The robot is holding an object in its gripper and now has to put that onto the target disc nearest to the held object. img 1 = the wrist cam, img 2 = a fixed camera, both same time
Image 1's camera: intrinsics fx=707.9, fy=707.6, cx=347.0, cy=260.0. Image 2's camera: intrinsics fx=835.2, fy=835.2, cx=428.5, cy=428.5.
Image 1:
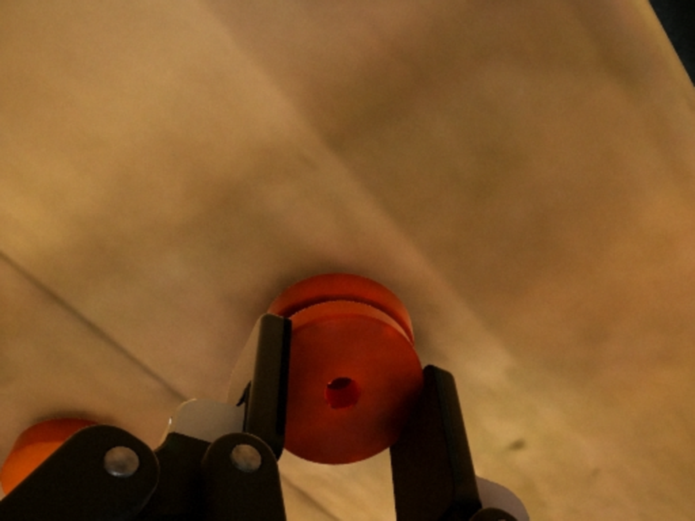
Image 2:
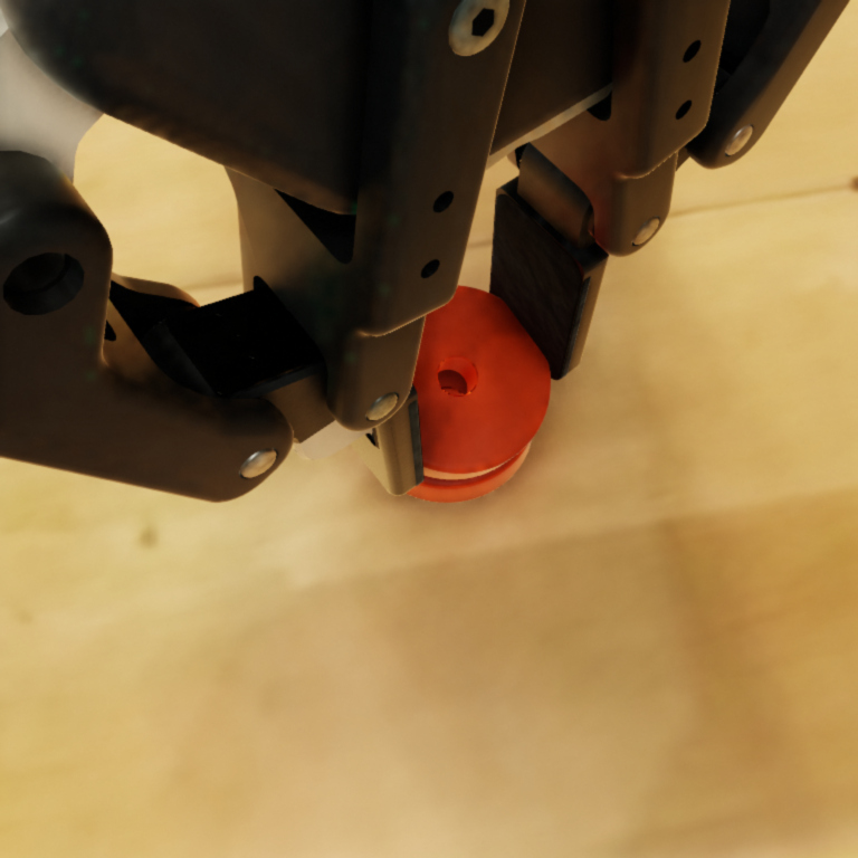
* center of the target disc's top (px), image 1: [337, 356]
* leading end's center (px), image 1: [336, 374]
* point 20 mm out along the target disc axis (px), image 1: [337, 418]
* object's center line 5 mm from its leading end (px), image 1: [339, 384]
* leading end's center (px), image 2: [448, 388]
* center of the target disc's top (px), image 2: [446, 403]
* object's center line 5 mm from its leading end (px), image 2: [453, 381]
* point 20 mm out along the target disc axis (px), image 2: [448, 352]
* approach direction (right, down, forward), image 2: [0.01, 0.44, 0.90]
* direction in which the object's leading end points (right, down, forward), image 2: [-0.16, 0.21, 0.97]
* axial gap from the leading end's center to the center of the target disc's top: 0.0064 m
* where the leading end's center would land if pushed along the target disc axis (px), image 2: [448, 403]
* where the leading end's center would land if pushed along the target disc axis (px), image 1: [336, 356]
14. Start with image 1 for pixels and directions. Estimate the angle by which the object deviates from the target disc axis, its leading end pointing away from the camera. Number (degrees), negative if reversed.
15
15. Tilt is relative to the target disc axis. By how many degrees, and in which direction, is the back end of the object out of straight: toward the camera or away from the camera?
15°, toward the camera
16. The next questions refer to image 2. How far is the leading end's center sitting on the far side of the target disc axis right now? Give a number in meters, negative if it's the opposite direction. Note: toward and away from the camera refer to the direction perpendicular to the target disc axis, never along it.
0.0001
